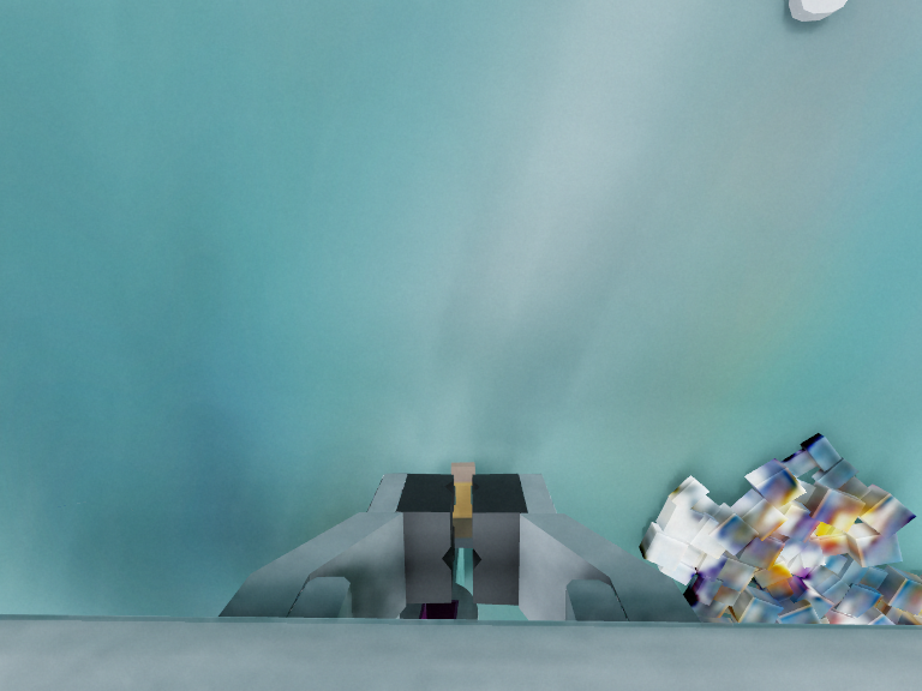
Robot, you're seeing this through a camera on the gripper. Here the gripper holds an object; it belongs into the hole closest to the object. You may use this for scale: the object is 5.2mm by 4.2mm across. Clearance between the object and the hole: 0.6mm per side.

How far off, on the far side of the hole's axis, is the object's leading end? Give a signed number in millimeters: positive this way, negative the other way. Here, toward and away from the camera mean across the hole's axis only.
6.4

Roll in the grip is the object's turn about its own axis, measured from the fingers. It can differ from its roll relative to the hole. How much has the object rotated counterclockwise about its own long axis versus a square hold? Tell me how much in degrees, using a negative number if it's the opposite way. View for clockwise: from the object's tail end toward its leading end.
2

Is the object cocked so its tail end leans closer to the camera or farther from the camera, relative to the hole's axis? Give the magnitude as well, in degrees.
5 deg farther

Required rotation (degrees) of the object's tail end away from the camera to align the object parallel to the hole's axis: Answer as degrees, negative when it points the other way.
-5

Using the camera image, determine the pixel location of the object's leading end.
[463, 541]

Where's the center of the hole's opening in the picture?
[438, 612]

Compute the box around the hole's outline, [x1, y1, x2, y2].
[420, 599, 455, 625]

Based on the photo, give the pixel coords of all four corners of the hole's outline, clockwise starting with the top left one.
[425, 599], [455, 602], [452, 625], [420, 623]

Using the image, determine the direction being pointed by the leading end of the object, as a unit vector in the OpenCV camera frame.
[0.01, 0.99, 0.17]

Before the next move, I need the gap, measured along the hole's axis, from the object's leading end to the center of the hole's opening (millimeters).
11.5

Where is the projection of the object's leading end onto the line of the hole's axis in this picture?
[437, 565]

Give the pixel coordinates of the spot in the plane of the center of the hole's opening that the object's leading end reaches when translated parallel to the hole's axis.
[464, 585]
